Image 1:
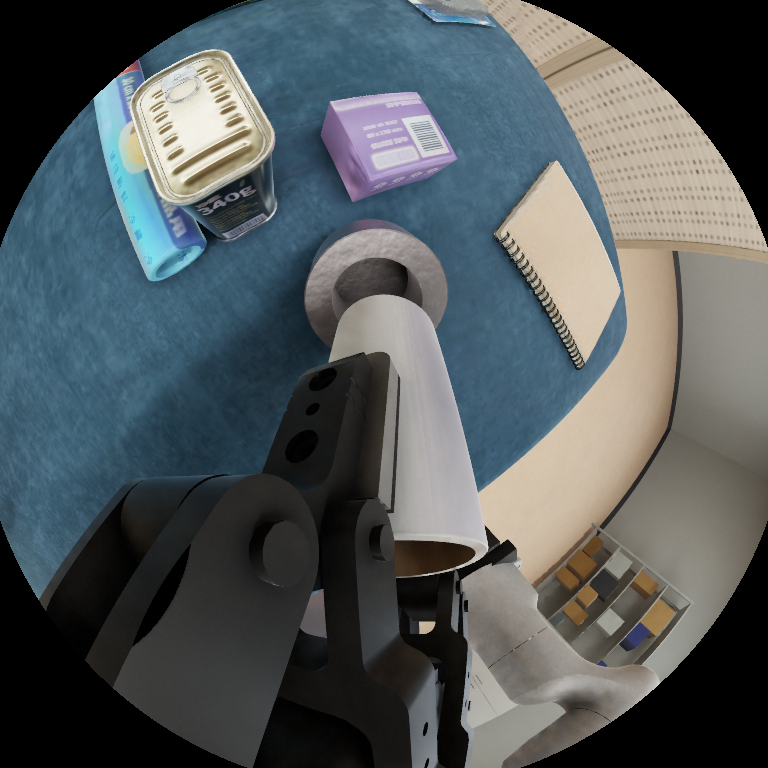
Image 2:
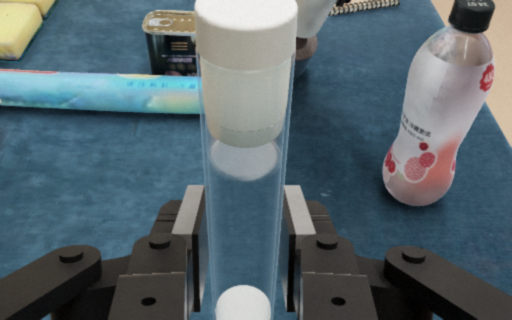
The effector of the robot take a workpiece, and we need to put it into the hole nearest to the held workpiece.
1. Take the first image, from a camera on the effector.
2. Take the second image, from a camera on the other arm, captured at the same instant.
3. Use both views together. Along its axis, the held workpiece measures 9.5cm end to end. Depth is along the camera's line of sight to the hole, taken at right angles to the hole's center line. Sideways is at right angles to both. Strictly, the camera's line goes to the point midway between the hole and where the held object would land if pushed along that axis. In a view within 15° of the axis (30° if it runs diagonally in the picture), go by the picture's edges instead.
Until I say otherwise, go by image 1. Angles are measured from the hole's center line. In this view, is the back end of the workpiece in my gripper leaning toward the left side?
Yes

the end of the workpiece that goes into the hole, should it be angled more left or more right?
left

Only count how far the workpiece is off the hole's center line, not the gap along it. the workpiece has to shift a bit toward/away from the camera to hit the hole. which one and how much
toward, 7 mm
